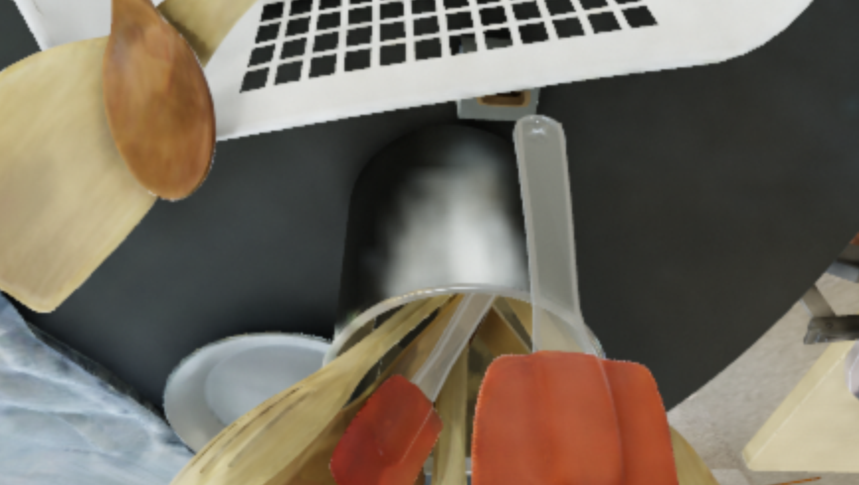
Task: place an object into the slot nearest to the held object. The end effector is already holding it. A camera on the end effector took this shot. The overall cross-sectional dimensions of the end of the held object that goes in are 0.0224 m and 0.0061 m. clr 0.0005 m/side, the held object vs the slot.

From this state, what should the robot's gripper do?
Swing the object's rear end 4° to the right and 3° away from the viewer, pivoting on its leading end. Move the object 13.2 mm to the left and 1.7 mm away from the viewer. Then guide it straight in.
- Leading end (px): [536, 118]
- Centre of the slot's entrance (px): [503, 98]
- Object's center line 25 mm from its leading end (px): [539, 144]
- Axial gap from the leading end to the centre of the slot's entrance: 35.5 mm
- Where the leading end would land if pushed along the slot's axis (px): [526, 85]
